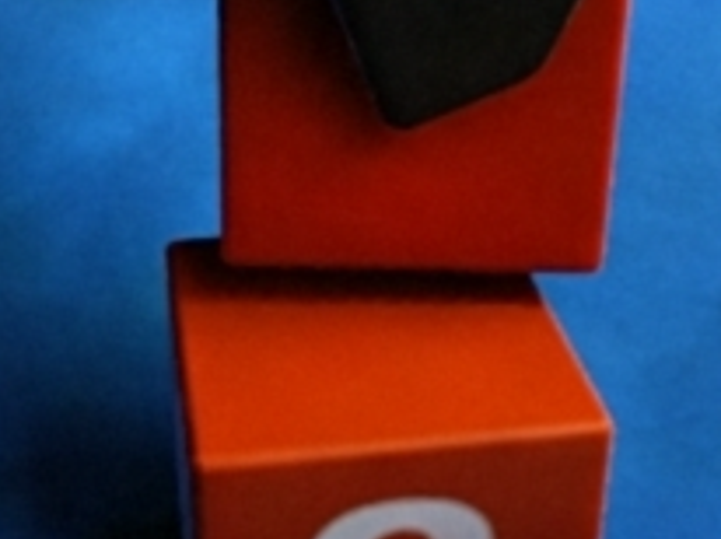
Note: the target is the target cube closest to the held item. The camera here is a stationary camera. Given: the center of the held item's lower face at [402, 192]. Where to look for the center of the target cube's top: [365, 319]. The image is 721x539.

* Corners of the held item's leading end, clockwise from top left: [243, 124], [549, 130], [603, 279], [219, 270]
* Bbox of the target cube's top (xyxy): [162, 209, 621, 465]
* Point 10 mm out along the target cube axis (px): [367, 207]
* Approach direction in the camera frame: [0.02, 0.90, 0.44]
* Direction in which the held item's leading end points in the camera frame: [0.00, 0.93, 0.37]
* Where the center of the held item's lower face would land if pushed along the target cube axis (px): [401, 210]
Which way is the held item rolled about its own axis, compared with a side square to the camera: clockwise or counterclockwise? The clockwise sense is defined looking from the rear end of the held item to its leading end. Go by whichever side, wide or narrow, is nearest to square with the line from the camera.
Counterclockwise
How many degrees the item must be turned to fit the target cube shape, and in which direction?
10° counterclockwise
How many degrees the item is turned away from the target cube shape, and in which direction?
10° clockwise
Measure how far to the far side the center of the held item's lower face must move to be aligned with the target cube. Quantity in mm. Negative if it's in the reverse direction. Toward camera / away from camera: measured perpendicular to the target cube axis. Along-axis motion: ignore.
-17
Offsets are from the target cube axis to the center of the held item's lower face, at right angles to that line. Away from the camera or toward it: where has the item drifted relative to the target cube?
Away from it
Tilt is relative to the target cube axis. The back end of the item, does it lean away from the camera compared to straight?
Yes
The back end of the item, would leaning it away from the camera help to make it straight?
No
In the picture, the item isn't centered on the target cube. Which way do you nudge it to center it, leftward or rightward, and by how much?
Leftward, 3 mm
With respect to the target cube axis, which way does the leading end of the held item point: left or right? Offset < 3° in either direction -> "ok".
ok
